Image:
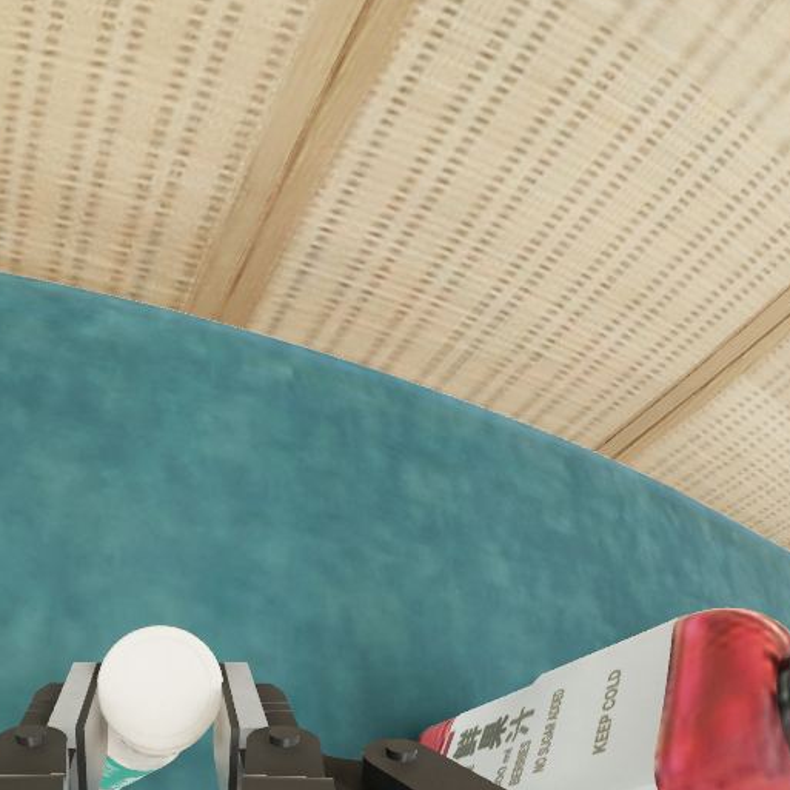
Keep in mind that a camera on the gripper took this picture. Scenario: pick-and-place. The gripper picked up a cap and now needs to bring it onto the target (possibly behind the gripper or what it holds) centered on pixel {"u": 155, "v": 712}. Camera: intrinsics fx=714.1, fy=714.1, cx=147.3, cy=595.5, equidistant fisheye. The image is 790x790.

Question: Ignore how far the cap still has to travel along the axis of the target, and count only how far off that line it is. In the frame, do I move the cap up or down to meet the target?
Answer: down
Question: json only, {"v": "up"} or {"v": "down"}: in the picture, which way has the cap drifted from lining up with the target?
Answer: {"v": "up"}
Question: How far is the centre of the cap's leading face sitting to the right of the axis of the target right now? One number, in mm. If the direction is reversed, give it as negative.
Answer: 0.2
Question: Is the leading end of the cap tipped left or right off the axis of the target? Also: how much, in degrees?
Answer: Right, 13.5°
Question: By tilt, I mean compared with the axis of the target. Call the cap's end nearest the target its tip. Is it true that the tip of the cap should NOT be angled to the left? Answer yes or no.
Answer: no
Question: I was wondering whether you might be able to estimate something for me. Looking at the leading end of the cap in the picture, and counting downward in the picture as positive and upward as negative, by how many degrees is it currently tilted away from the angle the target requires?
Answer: -6.6°
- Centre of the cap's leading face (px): [159, 701]
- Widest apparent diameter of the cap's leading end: 108 px
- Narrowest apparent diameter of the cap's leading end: 106 px
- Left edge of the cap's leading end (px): [106, 700]
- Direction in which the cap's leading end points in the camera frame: [0.02, 0.26, 0.97]
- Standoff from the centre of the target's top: 3.8 mm
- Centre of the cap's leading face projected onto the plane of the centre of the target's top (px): [156, 705]
